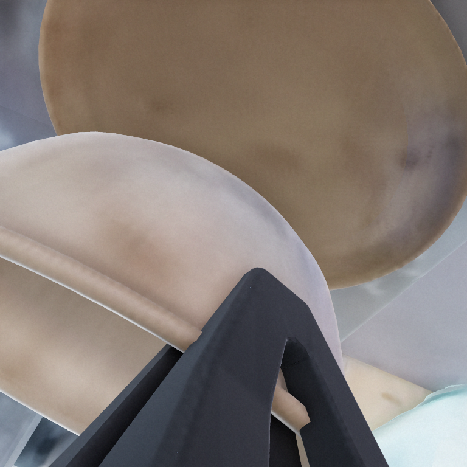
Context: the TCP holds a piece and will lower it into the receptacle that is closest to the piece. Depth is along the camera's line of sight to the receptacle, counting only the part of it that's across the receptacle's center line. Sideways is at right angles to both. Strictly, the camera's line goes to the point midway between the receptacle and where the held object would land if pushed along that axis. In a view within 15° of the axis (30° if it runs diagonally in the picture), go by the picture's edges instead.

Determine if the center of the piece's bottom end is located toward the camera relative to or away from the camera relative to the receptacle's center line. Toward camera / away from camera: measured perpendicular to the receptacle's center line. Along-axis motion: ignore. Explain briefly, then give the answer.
Leading end at (179, 254), receptacle at (234, 162)
Gap along the axis ≈ 19.1 mm
Pushed straight in, it lands at (199, 217)
Its miss has a component of 64.8 px away from the camera
Scale that way ≈ 1.88 px/mm
Offset = 64.8 / 1.88 = 34.5 mm
Answer: Away
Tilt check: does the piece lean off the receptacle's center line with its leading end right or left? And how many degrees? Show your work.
Leading end at (179, 254)
50 mm back along its center line: (101, 383)
If it were straight, that would be at (109, 387)
The difference has a component of 9.0 px left
At about 3.53 px/mm, that's 9.0 / 3.53 = 2.5 mm
Its back end leans asin(2.5 / 50) = 3° that way, so its leading end points right
Answer: Right, 3°
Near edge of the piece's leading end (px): (224, 165)
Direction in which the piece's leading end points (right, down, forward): [0.37, -0.71, 0.61]
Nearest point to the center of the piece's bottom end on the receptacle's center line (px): (214, 202)
